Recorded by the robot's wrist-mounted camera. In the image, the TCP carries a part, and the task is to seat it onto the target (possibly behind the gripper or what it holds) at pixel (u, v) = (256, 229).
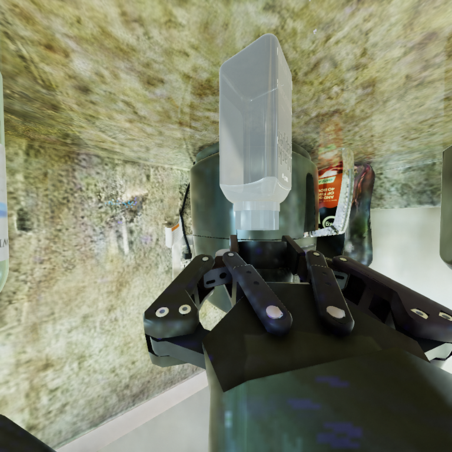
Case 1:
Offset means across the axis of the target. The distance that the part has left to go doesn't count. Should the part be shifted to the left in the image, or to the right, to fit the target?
It should be shifted to the left.
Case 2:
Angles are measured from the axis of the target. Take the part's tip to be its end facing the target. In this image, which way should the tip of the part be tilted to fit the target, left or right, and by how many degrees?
Right, 1.8 degrees
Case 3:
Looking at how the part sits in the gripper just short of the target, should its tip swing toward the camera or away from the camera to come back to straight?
Its tip should swing 9.9° toward the camera.
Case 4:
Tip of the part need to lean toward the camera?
Yes
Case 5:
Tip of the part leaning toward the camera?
No
